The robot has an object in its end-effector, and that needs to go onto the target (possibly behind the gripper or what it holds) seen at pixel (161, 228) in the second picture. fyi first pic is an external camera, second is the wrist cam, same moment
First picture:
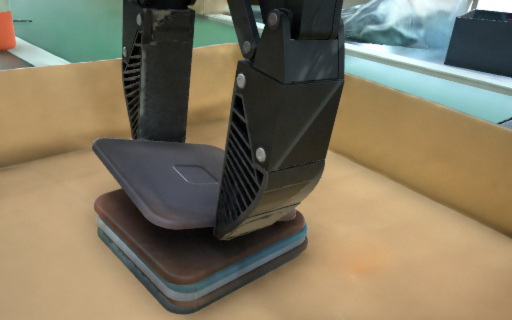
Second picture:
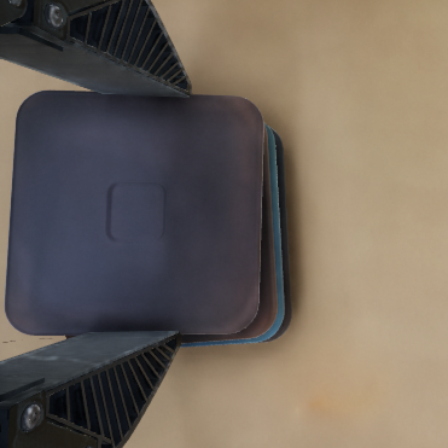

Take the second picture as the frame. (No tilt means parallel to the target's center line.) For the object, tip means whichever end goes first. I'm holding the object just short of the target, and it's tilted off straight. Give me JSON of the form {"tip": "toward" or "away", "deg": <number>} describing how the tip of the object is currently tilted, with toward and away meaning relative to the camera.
{"tip": "away", "deg": 15}
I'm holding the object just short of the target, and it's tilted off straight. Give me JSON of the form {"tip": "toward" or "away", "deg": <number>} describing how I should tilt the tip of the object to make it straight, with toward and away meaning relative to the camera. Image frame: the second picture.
{"tip": "toward", "deg": 15}
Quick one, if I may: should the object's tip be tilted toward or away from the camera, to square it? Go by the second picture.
Toward
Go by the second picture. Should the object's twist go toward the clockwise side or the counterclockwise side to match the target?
counterclockwise
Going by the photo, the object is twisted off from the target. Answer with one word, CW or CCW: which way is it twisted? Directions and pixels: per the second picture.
CW
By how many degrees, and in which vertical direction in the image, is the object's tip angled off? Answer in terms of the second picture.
2° up
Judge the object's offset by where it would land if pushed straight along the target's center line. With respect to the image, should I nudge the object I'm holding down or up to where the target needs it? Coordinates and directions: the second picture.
down
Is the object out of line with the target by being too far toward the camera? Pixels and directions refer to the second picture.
No
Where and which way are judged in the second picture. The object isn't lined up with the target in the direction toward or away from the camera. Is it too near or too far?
Too far
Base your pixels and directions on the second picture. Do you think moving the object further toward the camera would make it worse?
No
